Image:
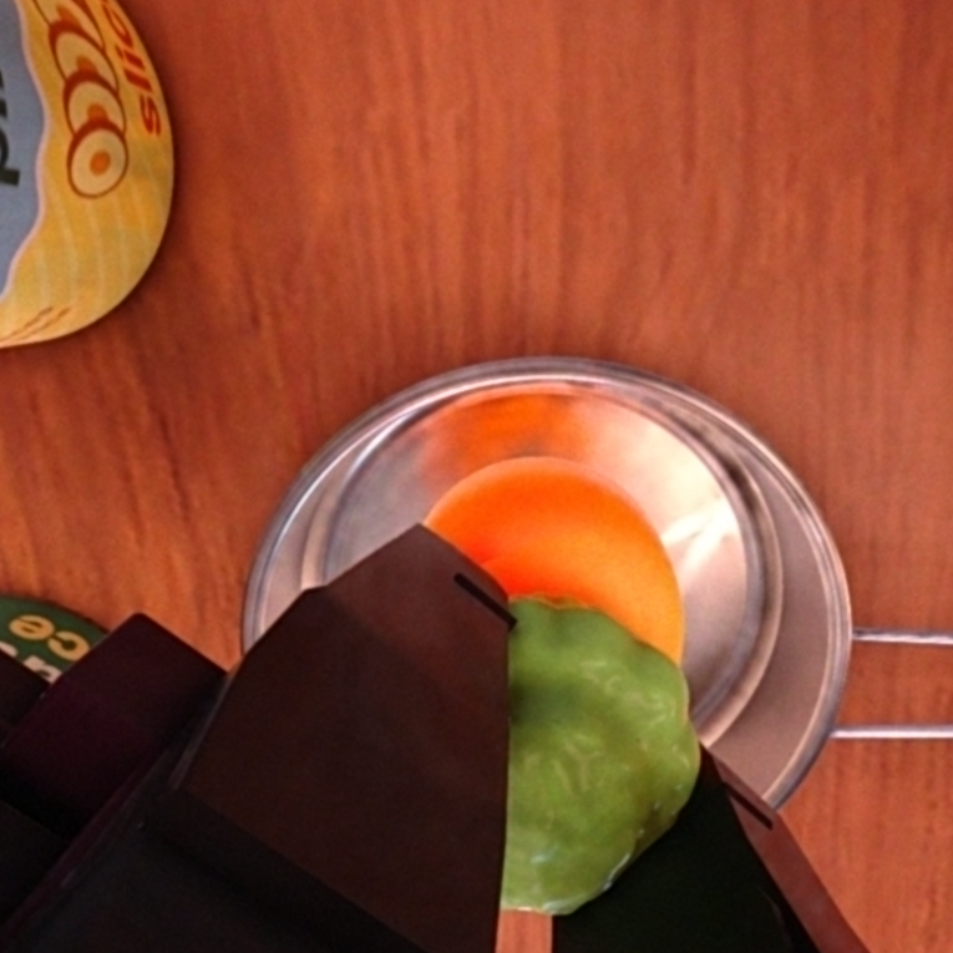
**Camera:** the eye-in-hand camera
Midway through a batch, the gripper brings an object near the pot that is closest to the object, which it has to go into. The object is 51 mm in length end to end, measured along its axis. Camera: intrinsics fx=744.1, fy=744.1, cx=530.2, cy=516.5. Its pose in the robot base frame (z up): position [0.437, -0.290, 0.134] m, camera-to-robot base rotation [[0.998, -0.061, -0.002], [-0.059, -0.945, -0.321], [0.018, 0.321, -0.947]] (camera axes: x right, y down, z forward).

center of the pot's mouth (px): [548, 672]
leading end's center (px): [537, 580]
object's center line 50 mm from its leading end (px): [542, 812]
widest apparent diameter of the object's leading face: 253 px
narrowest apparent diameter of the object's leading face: 238 px
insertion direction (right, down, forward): [-0.02, -0.32, 0.95]
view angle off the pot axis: 31 degrees
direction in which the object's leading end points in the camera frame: [0.00, -0.31, 0.95]
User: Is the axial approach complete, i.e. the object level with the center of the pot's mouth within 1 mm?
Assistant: no
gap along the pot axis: 3 mm
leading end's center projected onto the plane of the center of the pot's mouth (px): [537, 572]
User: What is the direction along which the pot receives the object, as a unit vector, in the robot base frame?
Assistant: [0.00, 0.00, -1.00]
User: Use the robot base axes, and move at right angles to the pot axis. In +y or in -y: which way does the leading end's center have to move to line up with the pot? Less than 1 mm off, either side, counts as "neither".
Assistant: -y
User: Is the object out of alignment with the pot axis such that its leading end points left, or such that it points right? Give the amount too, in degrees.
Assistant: right, 1 degree
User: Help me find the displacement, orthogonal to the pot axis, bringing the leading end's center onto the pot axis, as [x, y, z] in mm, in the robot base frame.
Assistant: [0.8, -17.4, 0.0]
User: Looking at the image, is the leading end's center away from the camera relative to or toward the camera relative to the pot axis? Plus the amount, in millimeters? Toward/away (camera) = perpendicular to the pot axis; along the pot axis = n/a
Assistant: toward, 17 mm
